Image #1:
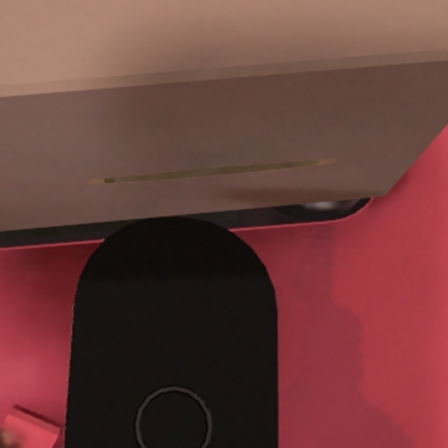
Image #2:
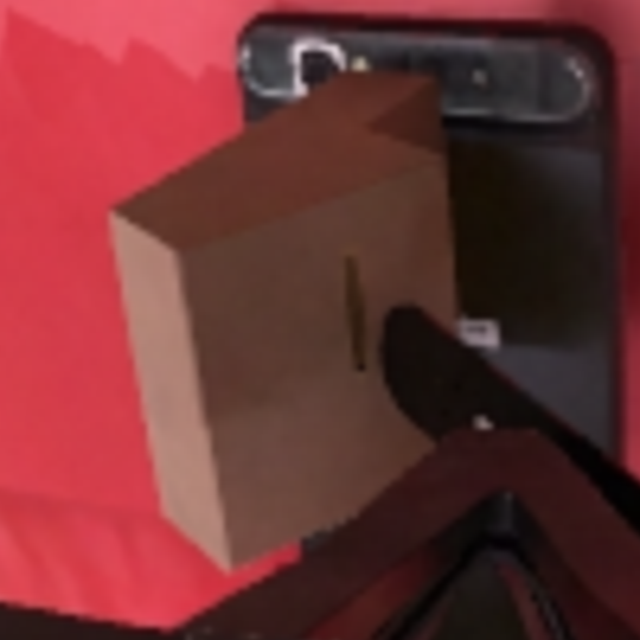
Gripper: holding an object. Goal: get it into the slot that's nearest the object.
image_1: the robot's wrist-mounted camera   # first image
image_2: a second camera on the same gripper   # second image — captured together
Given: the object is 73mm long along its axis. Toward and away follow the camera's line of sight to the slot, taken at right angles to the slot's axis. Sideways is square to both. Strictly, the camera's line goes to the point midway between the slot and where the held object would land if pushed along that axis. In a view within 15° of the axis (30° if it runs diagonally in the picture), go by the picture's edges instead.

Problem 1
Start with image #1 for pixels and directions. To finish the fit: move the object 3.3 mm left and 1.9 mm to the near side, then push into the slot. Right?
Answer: Not yet. That move goes the wrong way. Tilt the object's rear end 7 degrees right and 6 degrees to the far side, pivoting on its leading end. Shift the object 3.3 mm right and 1.9 mm to the near side. Then guide it straight in.
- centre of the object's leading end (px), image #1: (179, 218)
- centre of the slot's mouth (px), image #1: (212, 171)
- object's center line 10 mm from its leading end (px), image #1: (175, 332)
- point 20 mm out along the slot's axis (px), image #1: (236, 407)
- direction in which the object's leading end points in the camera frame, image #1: [0.02, -0.92, 0.40]
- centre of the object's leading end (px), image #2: (383, 336)
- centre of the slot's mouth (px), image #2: (356, 314)
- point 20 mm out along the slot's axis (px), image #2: (444, 361)
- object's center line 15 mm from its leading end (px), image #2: (441, 387)
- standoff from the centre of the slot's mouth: 3.5 mm
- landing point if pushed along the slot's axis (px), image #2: (369, 329)
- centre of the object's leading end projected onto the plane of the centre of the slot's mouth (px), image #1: (175, 180)
